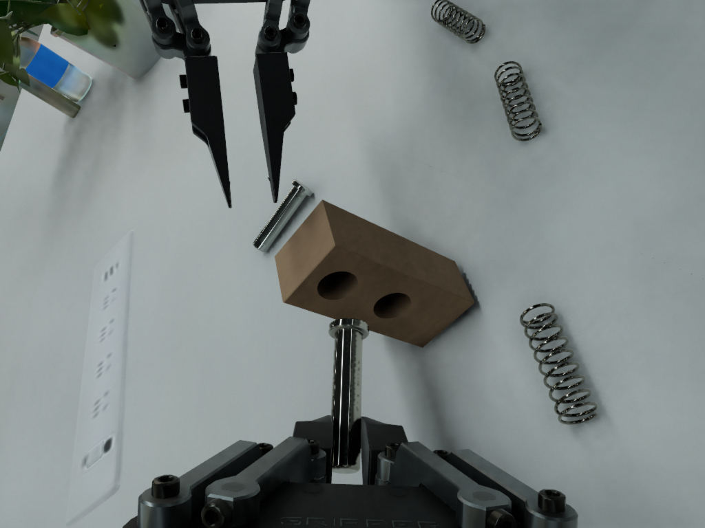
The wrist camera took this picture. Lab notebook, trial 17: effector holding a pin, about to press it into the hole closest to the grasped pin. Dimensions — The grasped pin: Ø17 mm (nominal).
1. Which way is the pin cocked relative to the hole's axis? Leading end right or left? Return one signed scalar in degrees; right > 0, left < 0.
+15.5
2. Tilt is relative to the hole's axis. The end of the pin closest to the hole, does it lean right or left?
It leans right.
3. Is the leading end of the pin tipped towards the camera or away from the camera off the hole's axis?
Towards
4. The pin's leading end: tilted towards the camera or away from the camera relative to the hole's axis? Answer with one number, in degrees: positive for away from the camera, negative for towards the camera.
-11.1
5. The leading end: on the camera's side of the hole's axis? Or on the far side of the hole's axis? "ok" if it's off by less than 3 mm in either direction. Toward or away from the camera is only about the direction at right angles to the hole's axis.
Far side
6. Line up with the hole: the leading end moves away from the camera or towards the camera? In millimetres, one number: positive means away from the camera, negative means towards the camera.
-5.2
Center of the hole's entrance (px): (337, 286)
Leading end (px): (348, 326)
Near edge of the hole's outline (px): (334, 272)
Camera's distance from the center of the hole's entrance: 25.3 cm
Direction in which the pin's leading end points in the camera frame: [0.03, -0.86, 0.51]
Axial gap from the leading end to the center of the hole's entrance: 18.7 mm
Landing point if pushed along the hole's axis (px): (339, 293)
